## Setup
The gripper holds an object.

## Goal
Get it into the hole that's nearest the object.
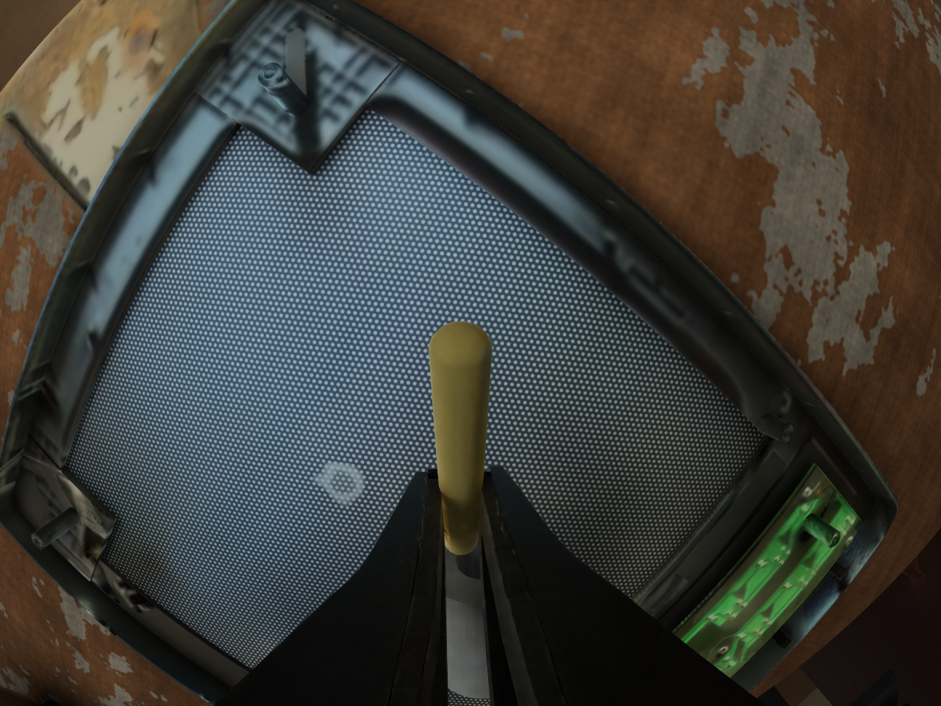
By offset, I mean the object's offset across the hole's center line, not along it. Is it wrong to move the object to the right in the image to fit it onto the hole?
No
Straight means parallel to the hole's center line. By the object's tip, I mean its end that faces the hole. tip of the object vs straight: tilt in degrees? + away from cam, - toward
+24°
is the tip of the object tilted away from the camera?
yes
